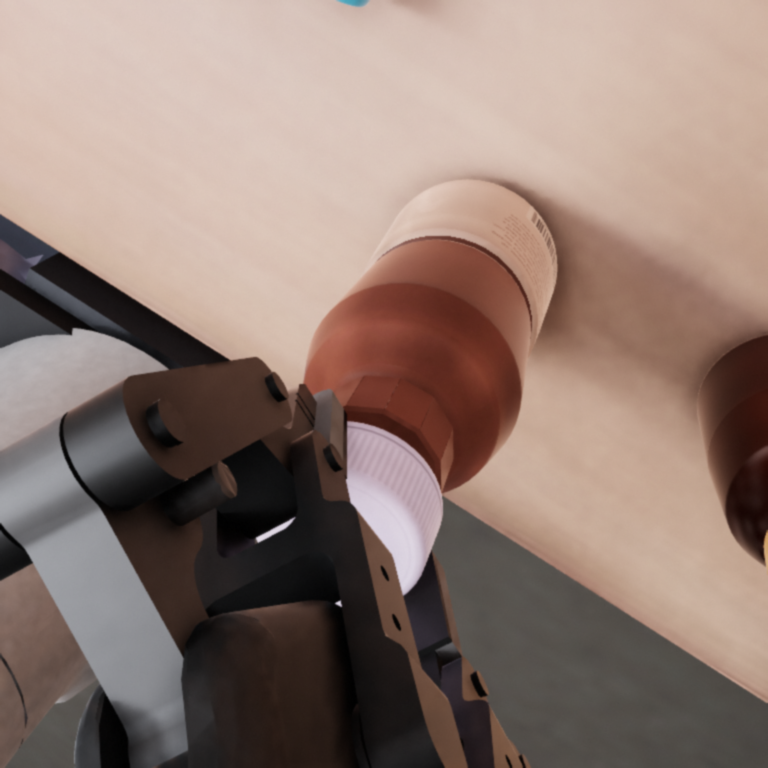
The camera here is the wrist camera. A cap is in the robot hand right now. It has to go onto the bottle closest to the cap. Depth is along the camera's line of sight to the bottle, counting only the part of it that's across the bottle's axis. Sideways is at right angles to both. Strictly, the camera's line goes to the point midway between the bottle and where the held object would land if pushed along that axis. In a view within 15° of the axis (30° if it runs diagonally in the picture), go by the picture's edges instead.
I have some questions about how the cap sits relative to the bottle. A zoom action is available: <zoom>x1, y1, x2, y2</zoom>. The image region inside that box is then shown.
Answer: <zoom>270, 300, 520, 550</zoom>
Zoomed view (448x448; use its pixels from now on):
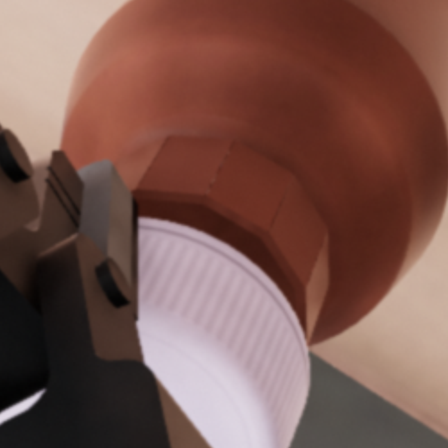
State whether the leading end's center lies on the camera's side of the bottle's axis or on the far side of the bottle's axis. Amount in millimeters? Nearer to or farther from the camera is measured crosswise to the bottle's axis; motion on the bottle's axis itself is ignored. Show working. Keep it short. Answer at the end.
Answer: Leading end at [161, 344], bottle at [178, 304]
Gap along the axis ≈ 2.1 mm
Pushed straight on, it lands at [165, 335]
Its miss has a component of 33.2 px away from the camera
Scale that way ≈ 5.82 px/mm
Offset = 33.2 / 5.82 = 5.7 mm
Answer: Far side, 5.7 mm
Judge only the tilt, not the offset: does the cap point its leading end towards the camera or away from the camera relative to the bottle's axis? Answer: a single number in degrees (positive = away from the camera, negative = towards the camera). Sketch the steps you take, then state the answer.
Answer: Leading end at [161, 344]
10 mm back along its center line: [138, 390]
If it were straight, that would be at [138, 389]
The difference has a component of 0.9 px away from the camera
At about 5.87 px/mm, that's 0.9 / 5.87 = 0.2 mm
Its tail end leans asin(0.2 / 10) = 1° that way, so its leading end points towards the camera
Answer: -1
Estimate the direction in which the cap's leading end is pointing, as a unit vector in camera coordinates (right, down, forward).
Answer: [0.26, -0.48, 0.84]
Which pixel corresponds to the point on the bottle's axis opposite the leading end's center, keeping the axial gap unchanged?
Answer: [174, 313]
